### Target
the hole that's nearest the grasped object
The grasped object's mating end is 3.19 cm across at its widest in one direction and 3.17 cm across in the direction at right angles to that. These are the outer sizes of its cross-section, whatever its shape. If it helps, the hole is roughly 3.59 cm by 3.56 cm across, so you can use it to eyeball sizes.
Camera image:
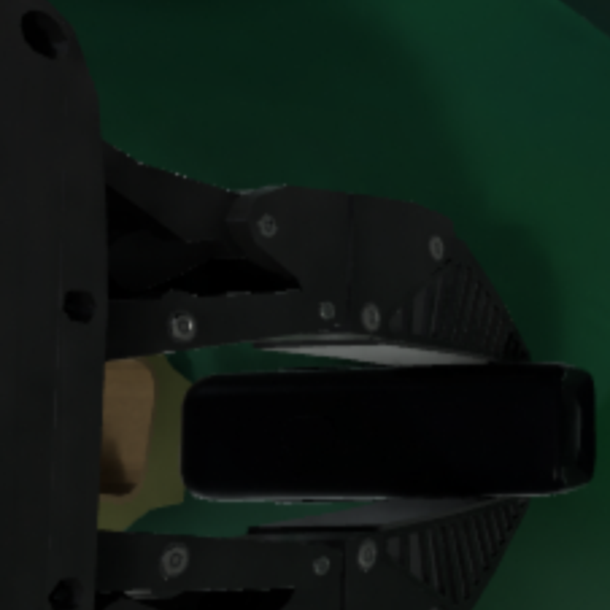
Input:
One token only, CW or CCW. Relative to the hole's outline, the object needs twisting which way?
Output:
CW

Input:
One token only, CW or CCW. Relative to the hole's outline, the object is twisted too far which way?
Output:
CCW

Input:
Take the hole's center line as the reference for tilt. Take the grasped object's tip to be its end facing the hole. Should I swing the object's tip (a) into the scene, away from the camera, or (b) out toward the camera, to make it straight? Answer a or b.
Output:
b

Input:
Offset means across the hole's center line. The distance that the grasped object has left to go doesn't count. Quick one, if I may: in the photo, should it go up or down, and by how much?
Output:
Up, 4.2 mm

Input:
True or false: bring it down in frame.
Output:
False

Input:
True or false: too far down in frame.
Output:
True
